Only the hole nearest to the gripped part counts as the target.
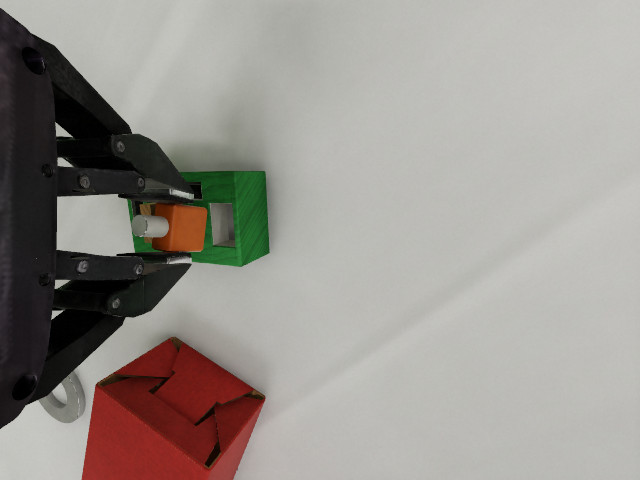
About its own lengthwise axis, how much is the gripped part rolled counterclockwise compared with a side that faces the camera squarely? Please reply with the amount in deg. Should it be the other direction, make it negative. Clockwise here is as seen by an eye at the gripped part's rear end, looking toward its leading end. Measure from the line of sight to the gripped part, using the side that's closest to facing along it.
-5
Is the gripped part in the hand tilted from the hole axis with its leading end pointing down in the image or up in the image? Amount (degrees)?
Down, 12°
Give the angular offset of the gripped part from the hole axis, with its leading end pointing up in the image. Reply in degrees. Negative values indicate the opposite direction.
-12
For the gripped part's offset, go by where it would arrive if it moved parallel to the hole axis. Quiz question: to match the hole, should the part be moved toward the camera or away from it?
Toward it
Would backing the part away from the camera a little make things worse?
Yes
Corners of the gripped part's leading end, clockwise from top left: (190, 206), (209, 209), (204, 250), (186, 247)
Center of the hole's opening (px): (221, 225)
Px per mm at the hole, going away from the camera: 1.4
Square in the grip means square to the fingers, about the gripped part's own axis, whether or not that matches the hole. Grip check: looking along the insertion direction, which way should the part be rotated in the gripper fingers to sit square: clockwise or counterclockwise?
Counterclockwise
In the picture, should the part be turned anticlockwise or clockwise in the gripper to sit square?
anticlockwise
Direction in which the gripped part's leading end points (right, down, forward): [0.36, 0.00, 0.93]
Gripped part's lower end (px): (197, 228)
